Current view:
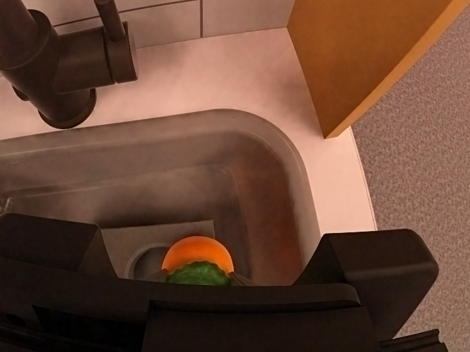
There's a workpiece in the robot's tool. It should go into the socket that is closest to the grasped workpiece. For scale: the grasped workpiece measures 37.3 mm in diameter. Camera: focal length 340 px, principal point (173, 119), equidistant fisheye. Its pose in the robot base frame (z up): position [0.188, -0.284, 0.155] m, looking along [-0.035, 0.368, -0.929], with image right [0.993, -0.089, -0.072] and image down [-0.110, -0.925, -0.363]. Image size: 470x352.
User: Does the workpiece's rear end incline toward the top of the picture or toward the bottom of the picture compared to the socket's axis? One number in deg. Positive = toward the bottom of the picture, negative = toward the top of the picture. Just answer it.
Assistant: 14
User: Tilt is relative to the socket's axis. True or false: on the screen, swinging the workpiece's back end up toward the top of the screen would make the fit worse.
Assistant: False
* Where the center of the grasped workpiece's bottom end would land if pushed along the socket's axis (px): (198, 266)
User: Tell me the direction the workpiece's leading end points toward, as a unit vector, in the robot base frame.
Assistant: [0.04, 0.25, -0.97]
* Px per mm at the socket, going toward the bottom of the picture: 1.7
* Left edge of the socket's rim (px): (127, 277)
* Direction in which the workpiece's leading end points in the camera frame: [0.09, 0.12, 0.99]
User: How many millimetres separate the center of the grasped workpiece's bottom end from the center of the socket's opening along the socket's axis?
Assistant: Hard to tell from nearly end-on: roughly 0 to 18 mm. A side view would settle it.
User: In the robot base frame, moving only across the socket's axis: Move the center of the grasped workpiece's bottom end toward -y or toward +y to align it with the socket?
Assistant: -y
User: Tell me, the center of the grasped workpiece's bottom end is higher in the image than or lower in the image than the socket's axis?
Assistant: Higher
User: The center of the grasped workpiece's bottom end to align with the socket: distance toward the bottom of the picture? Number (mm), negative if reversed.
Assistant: 7
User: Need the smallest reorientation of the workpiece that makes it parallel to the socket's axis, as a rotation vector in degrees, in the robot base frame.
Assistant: [-14, 3, 0]
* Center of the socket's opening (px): (161, 278)
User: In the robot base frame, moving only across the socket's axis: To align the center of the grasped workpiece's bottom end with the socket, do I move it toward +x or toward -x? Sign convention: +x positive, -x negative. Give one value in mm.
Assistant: -21
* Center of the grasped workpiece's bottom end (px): (198, 267)
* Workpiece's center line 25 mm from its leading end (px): (196, 283)
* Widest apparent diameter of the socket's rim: 67 px
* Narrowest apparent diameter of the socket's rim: 64 px
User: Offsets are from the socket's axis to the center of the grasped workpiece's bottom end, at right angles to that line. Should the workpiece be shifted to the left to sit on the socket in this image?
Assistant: Yes
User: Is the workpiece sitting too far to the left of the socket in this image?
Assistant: No
